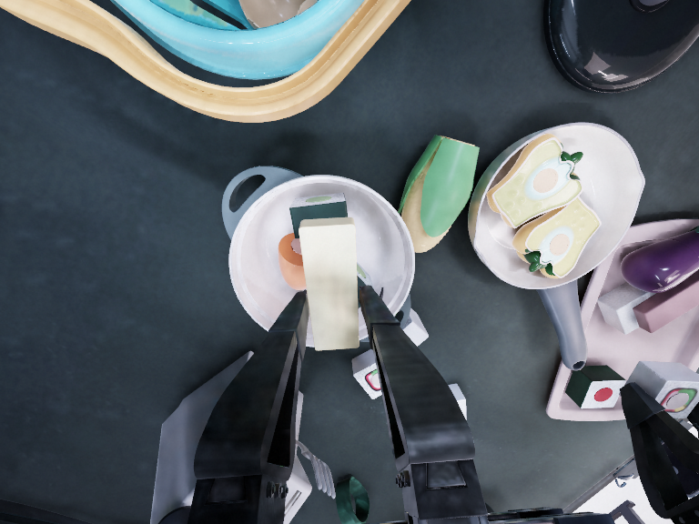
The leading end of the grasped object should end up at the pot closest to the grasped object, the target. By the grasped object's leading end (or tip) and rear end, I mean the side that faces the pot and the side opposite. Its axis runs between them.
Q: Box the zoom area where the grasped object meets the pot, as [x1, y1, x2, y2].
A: [140, 40, 460, 360]
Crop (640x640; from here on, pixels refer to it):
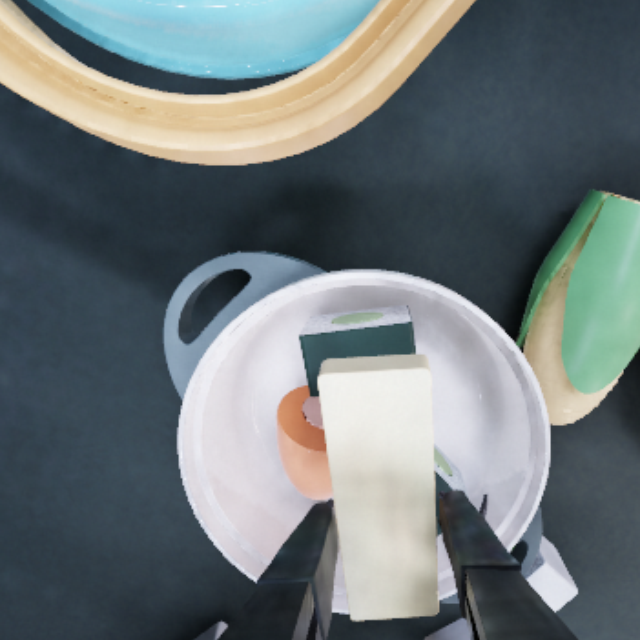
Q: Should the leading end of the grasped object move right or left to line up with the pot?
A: left
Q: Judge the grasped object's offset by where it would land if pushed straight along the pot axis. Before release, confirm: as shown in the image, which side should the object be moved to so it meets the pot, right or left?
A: Left
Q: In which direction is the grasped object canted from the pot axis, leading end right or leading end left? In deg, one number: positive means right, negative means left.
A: 1
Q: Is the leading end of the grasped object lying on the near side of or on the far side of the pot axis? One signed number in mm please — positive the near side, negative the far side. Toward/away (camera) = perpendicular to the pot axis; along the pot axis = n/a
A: 4.7
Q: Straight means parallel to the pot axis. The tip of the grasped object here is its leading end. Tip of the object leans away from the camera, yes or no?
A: No
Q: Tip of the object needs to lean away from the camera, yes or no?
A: Yes
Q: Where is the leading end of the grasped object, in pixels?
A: (385, 489)
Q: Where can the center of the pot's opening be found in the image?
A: (368, 463)
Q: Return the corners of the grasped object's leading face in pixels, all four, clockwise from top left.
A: (320, 358), (428, 352), (436, 591), (351, 597)
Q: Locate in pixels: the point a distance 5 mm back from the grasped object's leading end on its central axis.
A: (385, 499)
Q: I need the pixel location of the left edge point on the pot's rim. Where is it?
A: (183, 463)
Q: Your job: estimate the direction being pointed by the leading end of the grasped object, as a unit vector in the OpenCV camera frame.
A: [-0.05, -0.48, 0.88]
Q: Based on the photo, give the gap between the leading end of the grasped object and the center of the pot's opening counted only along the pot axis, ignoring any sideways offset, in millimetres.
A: 28.2 mm
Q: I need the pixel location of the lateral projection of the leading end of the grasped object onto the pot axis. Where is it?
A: (367, 505)
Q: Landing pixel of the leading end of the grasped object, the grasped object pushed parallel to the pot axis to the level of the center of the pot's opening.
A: (384, 449)
